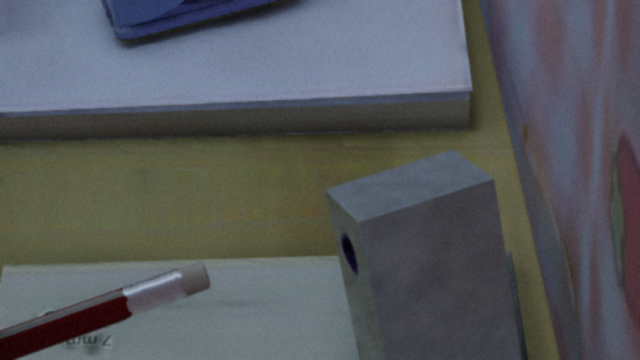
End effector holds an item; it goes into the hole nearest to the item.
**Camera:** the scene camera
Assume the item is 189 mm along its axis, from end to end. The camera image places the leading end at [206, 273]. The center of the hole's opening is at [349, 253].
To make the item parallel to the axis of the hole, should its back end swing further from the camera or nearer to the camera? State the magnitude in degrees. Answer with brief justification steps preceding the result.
If it were straight, the item would be seen about 82° from end-on
It's seen about 82° from end-on
Its back end leans 82 - 82 = 0°
Answer: 0 degrees

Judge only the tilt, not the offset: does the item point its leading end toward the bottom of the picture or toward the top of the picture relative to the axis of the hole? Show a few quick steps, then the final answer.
Leading end at [206, 273]
30 mm back along its center line: [78, 318]
If it were straight, that would be at [77, 315]
The difference has a component of 3.8 px toward the bottom of the picture
At about 4.55 px/mm, that's 3.8 / 4.55 = 0.8 mm
Its back end leans asin(0.8 / 30) = 2° that way, so its leading end points toward the top of the picture
Answer: Up

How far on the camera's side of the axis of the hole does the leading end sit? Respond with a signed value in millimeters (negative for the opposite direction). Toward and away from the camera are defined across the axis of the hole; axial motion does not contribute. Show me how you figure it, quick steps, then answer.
Leading end at [206, 273], hole at [349, 253]
Gap along the axis ≈ 34.7 mm
Pushed straight in, it lands at [348, 227]
Its miss has a component of 7.1 px nearer to the camera
Scale that way ≈ 1.06 px/mm
Offset = 7.1 / 1.06 = 6.7 mm
Answer: 6.7

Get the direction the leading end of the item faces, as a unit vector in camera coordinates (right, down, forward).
[0.92, -0.32, 0.23]
